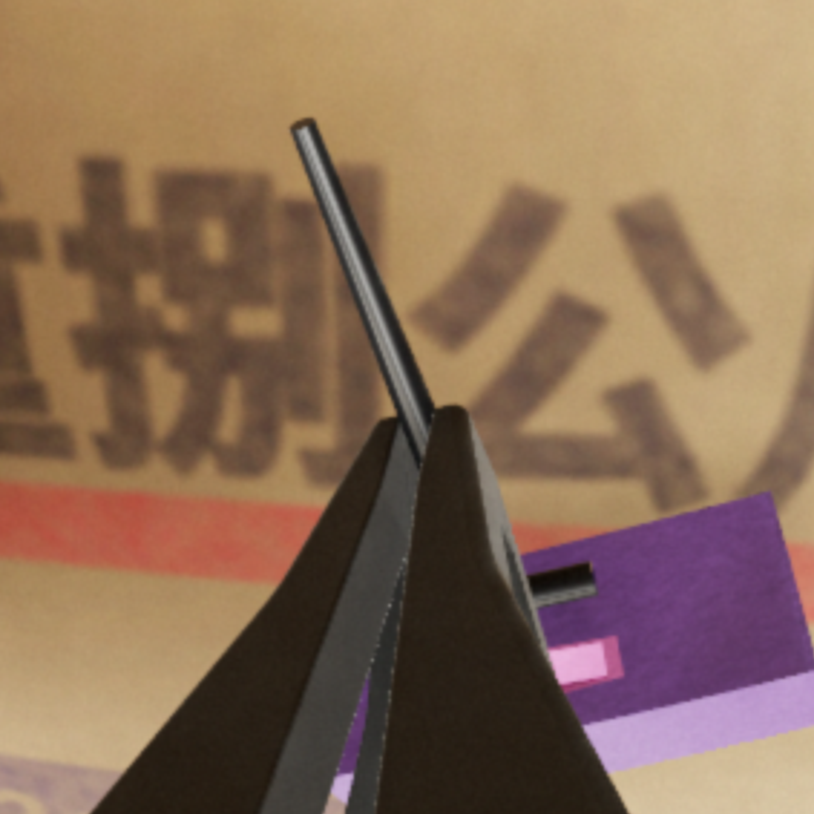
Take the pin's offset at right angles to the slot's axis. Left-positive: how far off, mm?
-4.7 mm
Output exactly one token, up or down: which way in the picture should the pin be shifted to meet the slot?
up
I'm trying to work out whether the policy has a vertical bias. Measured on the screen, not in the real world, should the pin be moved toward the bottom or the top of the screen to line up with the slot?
Top
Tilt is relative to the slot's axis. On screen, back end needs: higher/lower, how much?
Lower, 16°
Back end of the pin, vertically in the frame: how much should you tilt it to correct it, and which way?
16°, down
